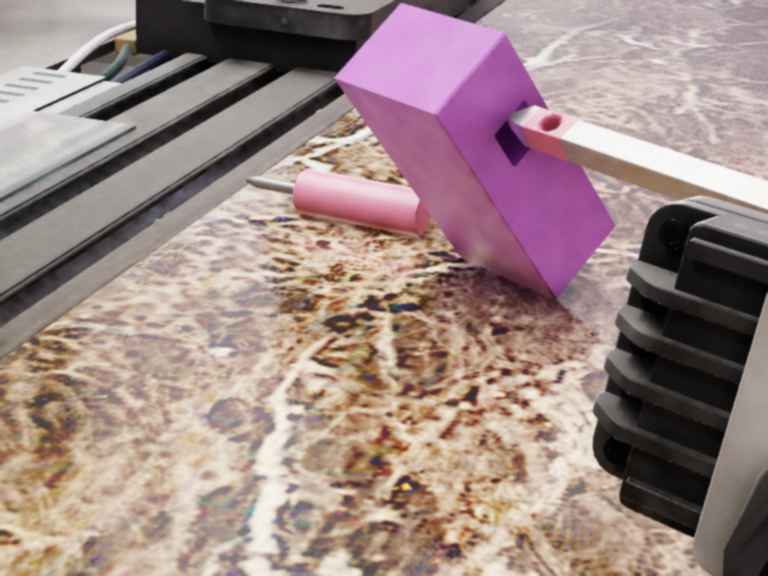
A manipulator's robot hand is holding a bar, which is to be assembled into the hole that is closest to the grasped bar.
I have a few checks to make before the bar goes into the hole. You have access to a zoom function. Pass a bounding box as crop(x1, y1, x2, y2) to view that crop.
crop(410, 20, 610, 220)
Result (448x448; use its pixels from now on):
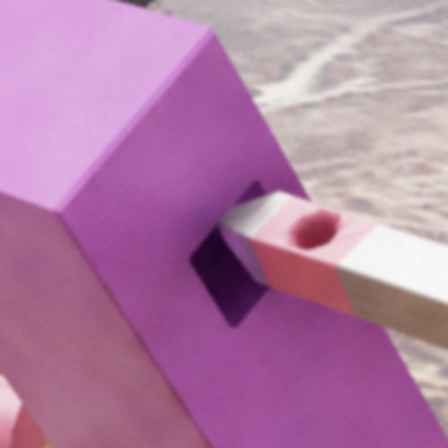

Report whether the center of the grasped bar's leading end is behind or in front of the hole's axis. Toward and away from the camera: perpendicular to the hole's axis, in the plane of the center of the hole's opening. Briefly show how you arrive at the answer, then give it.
Leading end at [227, 223], hole at [244, 255]
Gap along the axis ≈ 0.4 mm
Pushed straight in, it lands at [225, 222]
Its miss has a component of 29.7 px toward the viewer
Scale that way ≈ 6.56 px/mm
Offset = 29.7 / 6.56 = 4.5 mm
Answer: In front

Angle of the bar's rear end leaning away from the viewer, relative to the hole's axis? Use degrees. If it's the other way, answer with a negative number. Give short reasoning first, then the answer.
Leading end at [227, 223]
30 mm back along its center line: [442, 296]
If it were straight, that would be at [440, 296]
The difference has a component of 1.7 px away from the viewer
At about 6.57 px/mm, that's 1.7 / 6.57 = 0.3 mm
Its rear end leans asin(0.3 / 30) = 1° that way, so its leading end points toward the viewer
Answer: +1

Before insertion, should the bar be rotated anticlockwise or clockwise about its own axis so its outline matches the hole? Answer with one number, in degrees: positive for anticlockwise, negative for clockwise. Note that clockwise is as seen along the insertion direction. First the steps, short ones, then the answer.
Across its leading end, its midline runs from [216, 234] to [239, 211]
Matched to the hole, that would run from [217, 236] to [238, 210]
So it's rolled about 7° clockwise
Answer: +7

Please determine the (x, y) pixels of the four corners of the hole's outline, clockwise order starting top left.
[256, 177], [300, 251], [233, 331], [187, 259]

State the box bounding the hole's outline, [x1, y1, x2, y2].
[187, 177, 300, 331]

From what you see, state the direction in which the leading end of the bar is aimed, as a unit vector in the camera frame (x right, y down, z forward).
[-0.64, -0.32, 0.70]

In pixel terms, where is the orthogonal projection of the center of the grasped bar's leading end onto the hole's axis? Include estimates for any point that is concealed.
[247, 256]
